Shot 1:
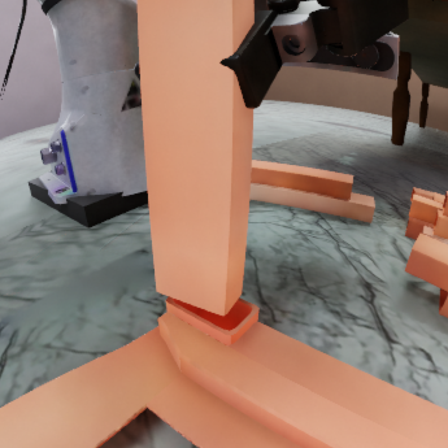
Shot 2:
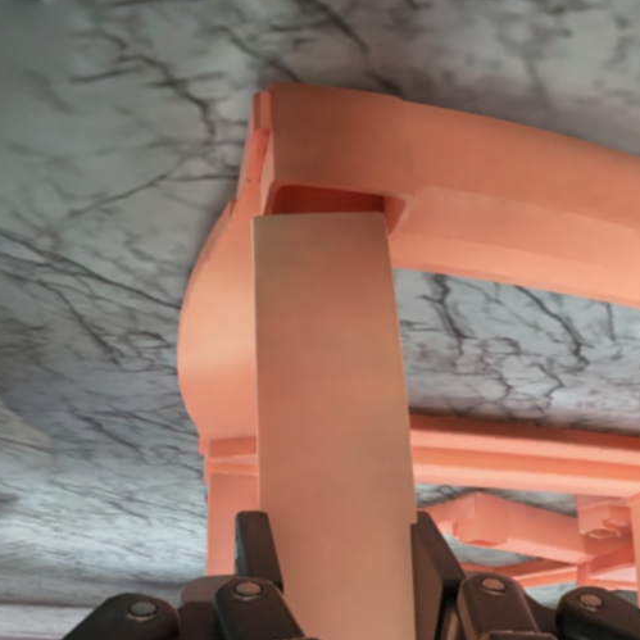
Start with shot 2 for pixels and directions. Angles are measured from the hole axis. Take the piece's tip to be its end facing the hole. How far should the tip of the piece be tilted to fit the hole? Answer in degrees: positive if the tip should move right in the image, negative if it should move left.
+2°

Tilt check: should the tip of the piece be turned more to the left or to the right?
right

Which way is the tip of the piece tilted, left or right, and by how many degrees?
Left, 2 degrees

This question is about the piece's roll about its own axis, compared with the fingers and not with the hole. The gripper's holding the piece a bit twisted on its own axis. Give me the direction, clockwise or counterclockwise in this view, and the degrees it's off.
Counterclockwise, 8°

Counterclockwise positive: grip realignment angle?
-8°

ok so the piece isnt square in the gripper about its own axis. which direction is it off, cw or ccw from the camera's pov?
ccw

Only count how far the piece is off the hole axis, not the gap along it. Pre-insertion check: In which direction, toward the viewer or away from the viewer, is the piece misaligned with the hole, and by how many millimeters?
Away from the viewer, 1.5 mm

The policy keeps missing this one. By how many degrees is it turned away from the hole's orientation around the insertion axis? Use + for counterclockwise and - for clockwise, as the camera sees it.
11°

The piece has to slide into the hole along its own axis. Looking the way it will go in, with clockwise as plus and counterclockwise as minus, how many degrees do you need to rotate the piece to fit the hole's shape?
+11°

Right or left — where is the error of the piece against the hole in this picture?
Left

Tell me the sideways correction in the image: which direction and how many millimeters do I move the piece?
Right, 5.6 mm
